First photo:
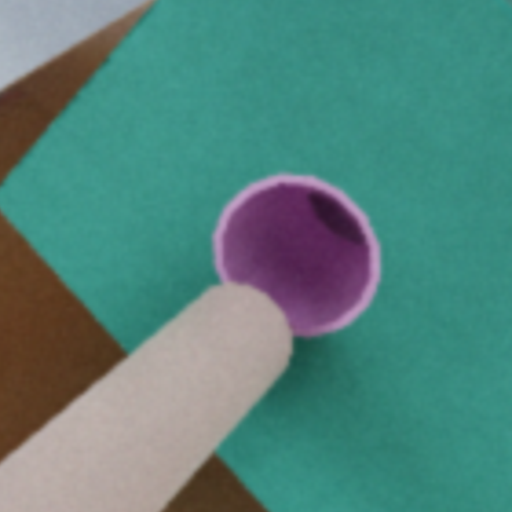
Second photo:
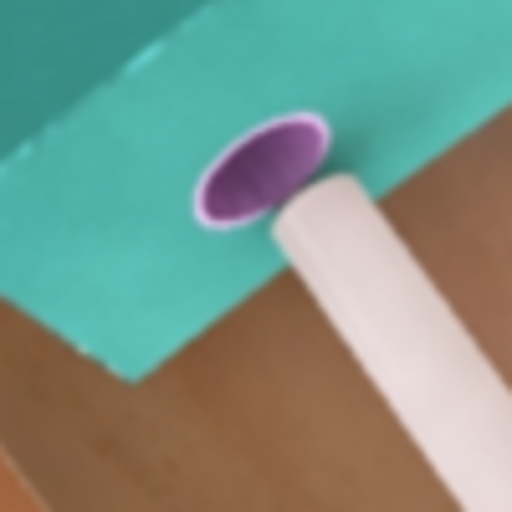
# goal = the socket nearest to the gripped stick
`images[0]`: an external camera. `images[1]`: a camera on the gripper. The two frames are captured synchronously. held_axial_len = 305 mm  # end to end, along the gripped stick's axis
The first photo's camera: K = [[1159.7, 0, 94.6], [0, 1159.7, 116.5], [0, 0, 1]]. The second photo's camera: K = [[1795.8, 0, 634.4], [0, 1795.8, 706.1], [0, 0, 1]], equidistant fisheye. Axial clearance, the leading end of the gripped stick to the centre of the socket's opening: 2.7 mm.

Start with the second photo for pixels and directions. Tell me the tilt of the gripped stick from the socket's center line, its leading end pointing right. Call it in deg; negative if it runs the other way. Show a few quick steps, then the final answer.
Leading end at (314, 207)
20 mm back along its center line: (414, 346)
If it were straight, that would be at (416, 346)
The difference has a component of 1.4 px left
At about 9.66 px/mm, that's 1.4 / 9.66 = 0.1 mm
Its tail end leans asin(0.1 / 20) = 0° that way
Answer: 0

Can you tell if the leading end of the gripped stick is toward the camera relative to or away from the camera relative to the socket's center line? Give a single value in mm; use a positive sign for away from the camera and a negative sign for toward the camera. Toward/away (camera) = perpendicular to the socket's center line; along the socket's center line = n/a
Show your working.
The second photo: leading end at (314, 207), socket at (262, 171)
The first photo: leading end at (240, 334), socket at (294, 256)
Let g be the gap along the axis, d the offset away from the second photo's camera, and s the offset to the right in the second photo
s ≈ 2.2 mm
In the second photo it looks 6.5 mm out along the axis: 0.89 g + 0.46 d = 6.5
In the first photo it looks 9.1 mm out along the axis: 0.45 g + 0.89 d + 0.04 s = 9.1
Solving: g = 2.8 mm, d = 8.7 mm
Answer: 8.7
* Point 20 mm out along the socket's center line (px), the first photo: (215, 332)
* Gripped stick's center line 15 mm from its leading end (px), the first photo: (179, 395)
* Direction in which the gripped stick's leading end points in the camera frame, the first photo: [0.47, -0.20, 0.86]
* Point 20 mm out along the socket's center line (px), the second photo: (366, 314)
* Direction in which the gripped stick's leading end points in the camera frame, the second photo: [-0.57, -0.81, 0.14]
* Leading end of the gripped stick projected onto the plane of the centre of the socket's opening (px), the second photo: (301, 189)
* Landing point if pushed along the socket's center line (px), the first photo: (250, 323)

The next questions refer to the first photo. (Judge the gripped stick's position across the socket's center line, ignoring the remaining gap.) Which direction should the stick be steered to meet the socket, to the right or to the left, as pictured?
It should be steered to the right.

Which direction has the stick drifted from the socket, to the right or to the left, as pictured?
It has drifted to the left.
